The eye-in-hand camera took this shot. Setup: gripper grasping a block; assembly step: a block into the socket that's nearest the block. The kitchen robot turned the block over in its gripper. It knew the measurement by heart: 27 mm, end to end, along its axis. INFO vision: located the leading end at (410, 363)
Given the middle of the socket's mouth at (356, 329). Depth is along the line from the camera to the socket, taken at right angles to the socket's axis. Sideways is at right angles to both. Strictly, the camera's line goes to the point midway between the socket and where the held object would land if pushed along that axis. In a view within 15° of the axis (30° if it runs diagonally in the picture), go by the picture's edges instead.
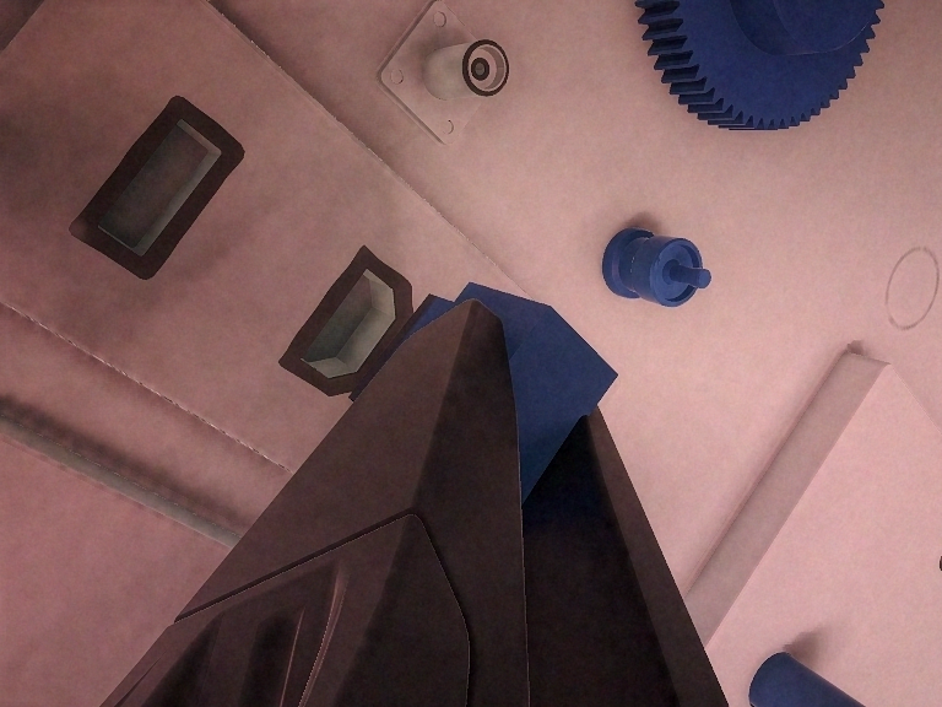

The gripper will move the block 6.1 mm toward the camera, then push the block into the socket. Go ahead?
Not yet. That move goes the wrong way. Shift the block 6.1 mm away from the camera. Then slide it straight in.
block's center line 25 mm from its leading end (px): (515, 418)
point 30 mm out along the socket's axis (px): (436, 375)
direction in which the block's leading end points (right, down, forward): [-0.49, -0.21, 0.85]
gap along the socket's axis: 33.1 mm
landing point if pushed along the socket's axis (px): (325, 313)
